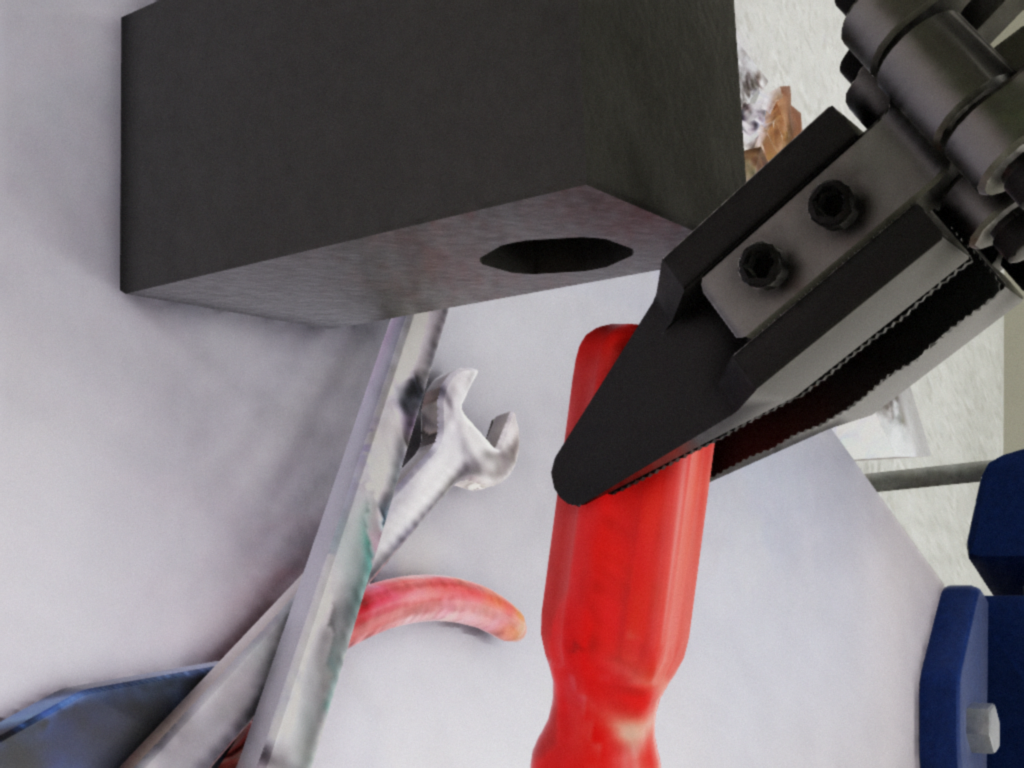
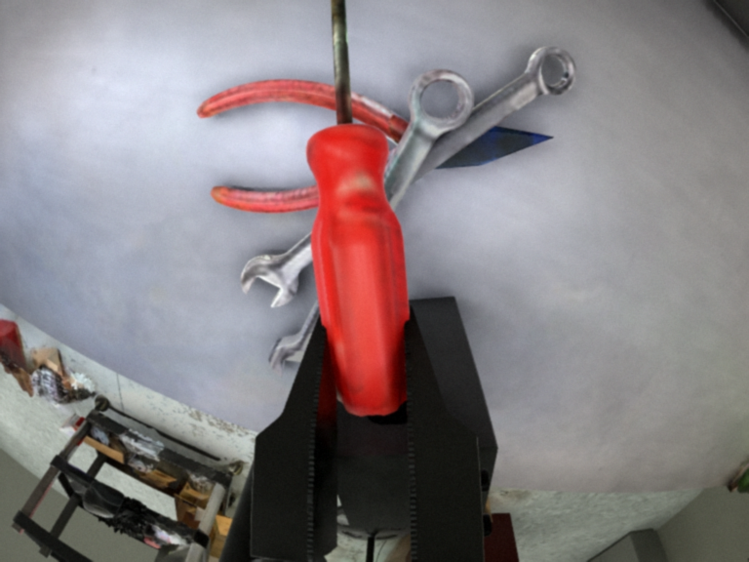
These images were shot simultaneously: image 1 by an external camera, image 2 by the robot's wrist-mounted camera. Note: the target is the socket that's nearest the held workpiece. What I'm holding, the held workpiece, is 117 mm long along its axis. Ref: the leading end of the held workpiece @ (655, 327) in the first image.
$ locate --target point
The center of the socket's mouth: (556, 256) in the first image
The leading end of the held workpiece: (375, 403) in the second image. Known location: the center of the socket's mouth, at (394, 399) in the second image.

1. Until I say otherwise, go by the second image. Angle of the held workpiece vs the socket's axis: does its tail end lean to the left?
no

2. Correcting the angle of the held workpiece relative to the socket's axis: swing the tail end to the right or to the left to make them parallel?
left

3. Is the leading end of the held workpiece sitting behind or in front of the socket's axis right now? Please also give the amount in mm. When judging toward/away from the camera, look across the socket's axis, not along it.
in front, 12.8 mm

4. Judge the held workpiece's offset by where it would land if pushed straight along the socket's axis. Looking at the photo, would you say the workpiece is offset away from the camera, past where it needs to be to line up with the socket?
No

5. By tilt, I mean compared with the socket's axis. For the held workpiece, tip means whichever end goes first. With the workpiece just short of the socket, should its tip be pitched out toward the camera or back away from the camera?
Back away from the camera

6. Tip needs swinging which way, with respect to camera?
Away from the camera.

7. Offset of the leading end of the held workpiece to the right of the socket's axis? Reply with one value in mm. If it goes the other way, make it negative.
-5.6

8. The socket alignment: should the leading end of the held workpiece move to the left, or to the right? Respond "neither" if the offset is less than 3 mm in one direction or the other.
right
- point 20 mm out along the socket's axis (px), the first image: (562, 392)
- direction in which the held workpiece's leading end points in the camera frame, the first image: [0.14, -0.99, 0.00]
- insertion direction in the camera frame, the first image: [-0.04, -0.99, 0.13]
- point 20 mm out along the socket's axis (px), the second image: (388, 348)
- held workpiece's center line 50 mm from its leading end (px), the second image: (353, 207)
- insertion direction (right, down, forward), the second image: [0.11, 0.90, 0.43]
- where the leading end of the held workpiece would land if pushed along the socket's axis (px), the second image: (379, 432)
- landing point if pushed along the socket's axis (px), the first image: (650, 246)

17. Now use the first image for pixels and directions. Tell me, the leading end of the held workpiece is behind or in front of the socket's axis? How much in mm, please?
in front, 3.1 mm

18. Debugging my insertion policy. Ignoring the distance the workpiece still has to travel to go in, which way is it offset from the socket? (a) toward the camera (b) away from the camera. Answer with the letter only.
a
